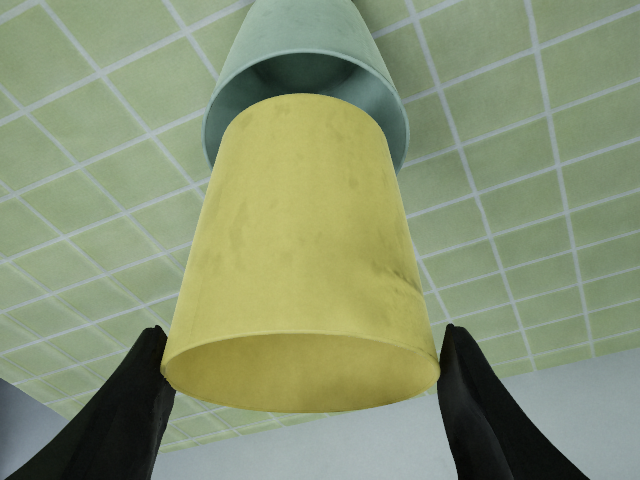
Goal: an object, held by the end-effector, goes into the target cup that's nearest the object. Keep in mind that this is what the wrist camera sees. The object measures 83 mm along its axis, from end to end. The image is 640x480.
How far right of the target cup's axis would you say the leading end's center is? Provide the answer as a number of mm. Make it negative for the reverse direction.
-1

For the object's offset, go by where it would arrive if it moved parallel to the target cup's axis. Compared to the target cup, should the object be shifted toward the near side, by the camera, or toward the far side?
Toward the far side, 5 mm.

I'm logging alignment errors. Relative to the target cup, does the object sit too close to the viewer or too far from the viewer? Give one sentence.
It sits too close to the viewer.

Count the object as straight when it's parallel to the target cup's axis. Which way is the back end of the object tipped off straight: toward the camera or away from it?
The back end is tipped away from the camera.

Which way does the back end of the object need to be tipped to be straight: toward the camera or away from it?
The back end needs to be tipped toward the camera.

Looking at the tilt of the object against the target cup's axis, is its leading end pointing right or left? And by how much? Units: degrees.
right, 1°

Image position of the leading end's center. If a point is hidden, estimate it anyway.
(304,146)

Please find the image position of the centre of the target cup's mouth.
(306,146)

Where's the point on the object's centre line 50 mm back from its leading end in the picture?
(302,275)

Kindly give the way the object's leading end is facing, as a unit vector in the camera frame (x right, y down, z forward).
[-0.01, -0.87, 0.50]

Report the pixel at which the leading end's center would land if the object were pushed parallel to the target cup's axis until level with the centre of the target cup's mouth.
(304,134)
